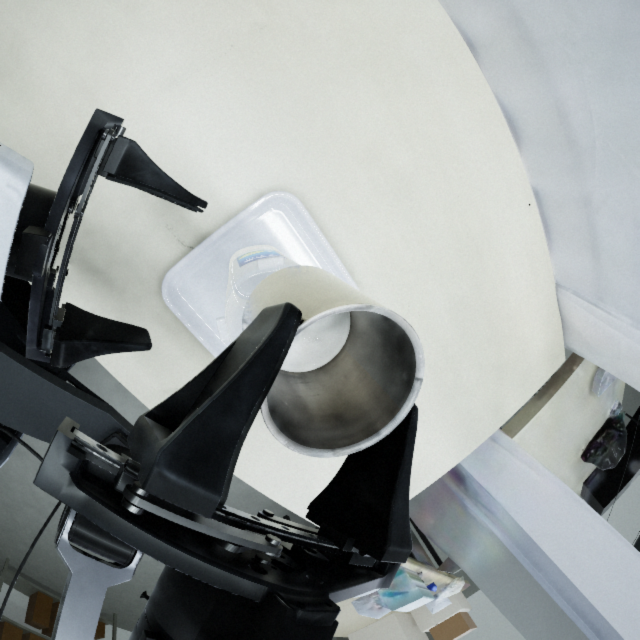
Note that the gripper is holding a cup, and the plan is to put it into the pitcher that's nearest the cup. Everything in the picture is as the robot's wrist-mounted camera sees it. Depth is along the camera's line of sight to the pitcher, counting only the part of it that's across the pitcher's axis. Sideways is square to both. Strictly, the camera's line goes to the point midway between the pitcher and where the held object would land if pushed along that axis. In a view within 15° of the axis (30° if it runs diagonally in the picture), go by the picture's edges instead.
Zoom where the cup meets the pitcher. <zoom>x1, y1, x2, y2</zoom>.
<zoom>160, 140, 420, 400</zoom>
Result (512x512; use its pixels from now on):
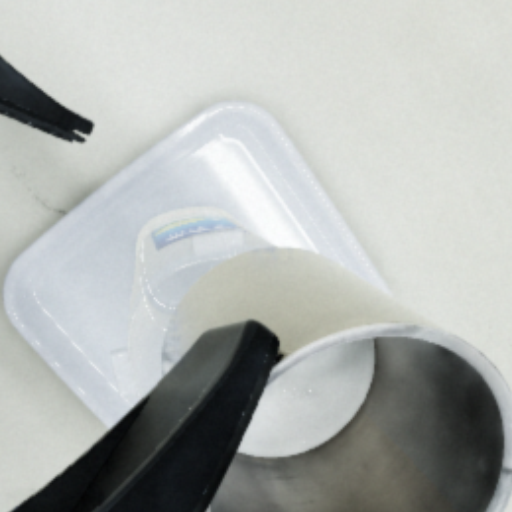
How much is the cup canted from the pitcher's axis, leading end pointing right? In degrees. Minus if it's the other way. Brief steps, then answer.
Leading end at [275, 358]
50 mm back along its center line: [325, 429]
If it were straight, that would be at [322, 431]
The difference has a component of 4.1 px right
At about 4.21 px/mm, that's 4.1 / 4.21 = 1.0 mm
Its rear end leans asin(1.0 / 50) = 1° that way, so its leading end points left
Answer: -1
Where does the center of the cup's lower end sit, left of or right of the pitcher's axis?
Right
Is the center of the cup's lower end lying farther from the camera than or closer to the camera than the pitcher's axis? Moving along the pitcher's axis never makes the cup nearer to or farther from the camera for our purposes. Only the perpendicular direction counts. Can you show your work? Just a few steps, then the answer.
Leading end at [275, 358], pitcher at [240, 359]
Gap along the axis ≈ 29.4 mm
Pushed straight in, it lands at [256, 329]
Its miss has a component of 18.3 px closer to the camera
Scale that way ≈ 2.65 px/mm
Offset = 18.3 / 2.65 = 6.9 mm
Answer: Closer
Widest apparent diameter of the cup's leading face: 226 px
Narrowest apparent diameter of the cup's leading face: 206 px
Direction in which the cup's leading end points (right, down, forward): [-0.30, -0.33, 0.90]
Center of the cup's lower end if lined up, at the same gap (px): [257, 392]
